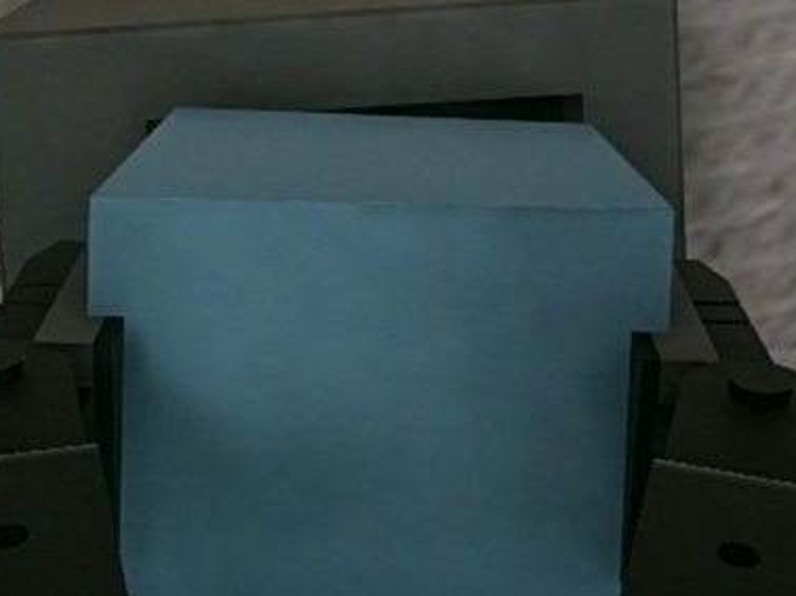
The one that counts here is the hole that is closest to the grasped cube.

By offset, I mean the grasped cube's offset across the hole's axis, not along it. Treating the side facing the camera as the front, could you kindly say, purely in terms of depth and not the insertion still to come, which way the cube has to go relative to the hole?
Toward the back
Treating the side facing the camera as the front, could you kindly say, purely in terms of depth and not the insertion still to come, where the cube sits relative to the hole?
In front of it
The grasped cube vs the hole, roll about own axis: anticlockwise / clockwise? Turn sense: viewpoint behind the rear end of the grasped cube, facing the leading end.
clockwise
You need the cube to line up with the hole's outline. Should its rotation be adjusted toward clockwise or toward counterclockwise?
It should be adjusted toward counterclockwise.
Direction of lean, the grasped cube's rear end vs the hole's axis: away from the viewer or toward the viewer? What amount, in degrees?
5° toward
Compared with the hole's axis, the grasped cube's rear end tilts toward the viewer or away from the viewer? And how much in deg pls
5° toward
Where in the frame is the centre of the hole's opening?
(379, 316)
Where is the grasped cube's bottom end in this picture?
(376, 320)
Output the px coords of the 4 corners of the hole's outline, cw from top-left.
(144, 120), (583, 90), (602, 502), (185, 532)
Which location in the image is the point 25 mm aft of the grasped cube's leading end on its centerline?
(375, 387)
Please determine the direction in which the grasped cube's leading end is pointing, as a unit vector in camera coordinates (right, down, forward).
[-0.02, -0.08, 1.00]
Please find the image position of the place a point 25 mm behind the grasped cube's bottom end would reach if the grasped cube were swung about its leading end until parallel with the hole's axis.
(376, 406)
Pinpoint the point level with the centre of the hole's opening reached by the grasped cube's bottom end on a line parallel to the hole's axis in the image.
(376, 306)
